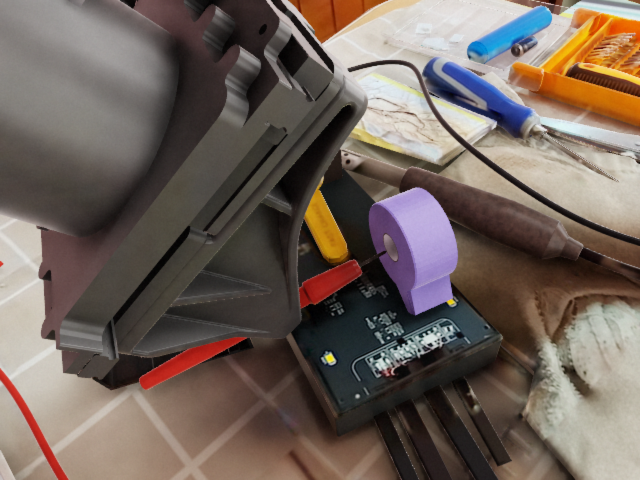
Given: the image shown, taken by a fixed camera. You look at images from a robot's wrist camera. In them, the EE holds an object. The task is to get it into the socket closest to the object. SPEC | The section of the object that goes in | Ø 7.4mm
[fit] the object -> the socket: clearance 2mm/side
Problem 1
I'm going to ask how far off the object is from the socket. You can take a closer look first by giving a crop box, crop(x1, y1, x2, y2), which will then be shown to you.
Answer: crop(310, 220, 410, 320)
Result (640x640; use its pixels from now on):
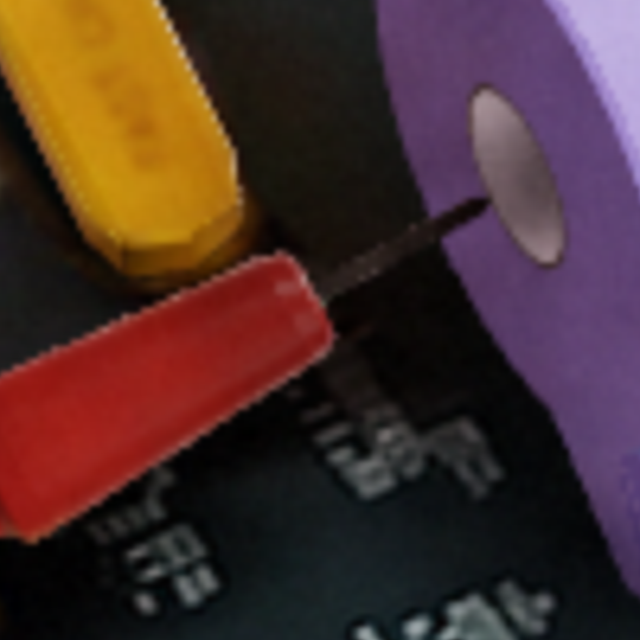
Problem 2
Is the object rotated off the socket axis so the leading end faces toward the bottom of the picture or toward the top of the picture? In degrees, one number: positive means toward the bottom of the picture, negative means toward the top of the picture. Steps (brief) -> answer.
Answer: Leading end at (496, 195)
30 mm back along its center line: (75, 424)
If it were straight, that would be at (62, 373)
The difference has a component of 53.0 px toward the bottom of the picture
At about 16.26 px/mm, that's 53.0 / 16.26 = 3.3 mm
Its tail end leans asin(3.3 / 30) = 6° that way, so its leading end points toward the top of the picture
=> -6
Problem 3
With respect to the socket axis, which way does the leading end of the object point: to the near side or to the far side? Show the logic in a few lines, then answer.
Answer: If it were straight, the object would be seen about 70° from end-on
It's seen about 85° from end-on
Its tail end leans 85 - 70 = 15° to the far side, so its leading end points to the near side
=> Near side
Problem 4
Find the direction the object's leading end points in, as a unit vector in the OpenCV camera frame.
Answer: [0.88, -0.48, -0.01]
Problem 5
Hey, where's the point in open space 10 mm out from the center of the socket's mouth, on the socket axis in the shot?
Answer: (373, 235)
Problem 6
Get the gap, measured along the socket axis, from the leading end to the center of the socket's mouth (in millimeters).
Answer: 1.0
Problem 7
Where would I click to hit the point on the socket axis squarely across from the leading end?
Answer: (501, 182)
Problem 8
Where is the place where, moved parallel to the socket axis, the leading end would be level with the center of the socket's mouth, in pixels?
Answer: (510, 189)
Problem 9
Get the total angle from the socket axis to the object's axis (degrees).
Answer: 16
